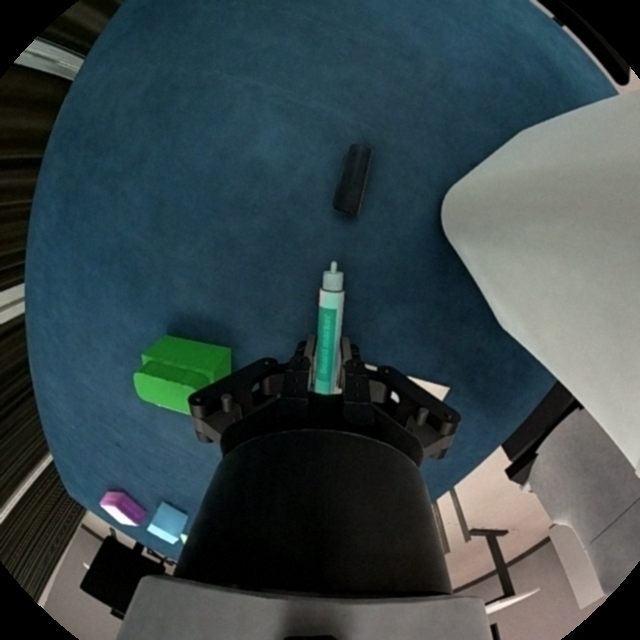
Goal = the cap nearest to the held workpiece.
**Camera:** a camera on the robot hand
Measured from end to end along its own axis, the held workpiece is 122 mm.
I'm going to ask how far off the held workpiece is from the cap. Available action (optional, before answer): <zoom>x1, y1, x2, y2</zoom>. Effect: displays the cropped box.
<zoom>260, 170, 440, 350</zoom>
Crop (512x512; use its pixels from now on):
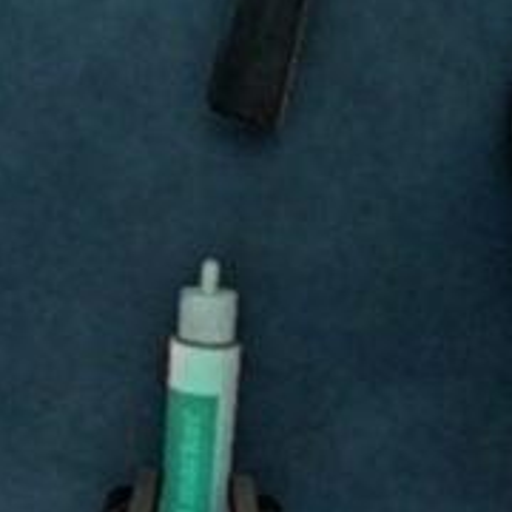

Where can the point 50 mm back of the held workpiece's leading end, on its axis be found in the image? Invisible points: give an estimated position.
(197, 464)

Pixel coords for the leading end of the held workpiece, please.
(210, 259)

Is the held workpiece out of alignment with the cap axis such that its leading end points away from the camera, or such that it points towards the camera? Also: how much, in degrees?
Away, 2°

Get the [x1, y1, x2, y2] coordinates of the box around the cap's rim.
[212, 111, 274, 126]

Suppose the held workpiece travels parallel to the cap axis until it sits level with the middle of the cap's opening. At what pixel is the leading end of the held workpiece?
(245, 119)

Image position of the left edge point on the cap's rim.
(212, 111)

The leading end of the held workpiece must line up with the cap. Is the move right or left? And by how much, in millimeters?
0 mm

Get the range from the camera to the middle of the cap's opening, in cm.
17.9 cm

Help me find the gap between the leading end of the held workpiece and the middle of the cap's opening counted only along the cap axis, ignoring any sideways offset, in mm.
33 mm

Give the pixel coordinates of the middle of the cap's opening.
(243, 118)

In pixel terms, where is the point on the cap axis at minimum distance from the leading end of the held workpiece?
(209, 259)

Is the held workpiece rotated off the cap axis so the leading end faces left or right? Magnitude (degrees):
Left, 10°

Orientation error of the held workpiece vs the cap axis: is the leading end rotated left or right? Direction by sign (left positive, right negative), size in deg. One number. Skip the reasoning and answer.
10
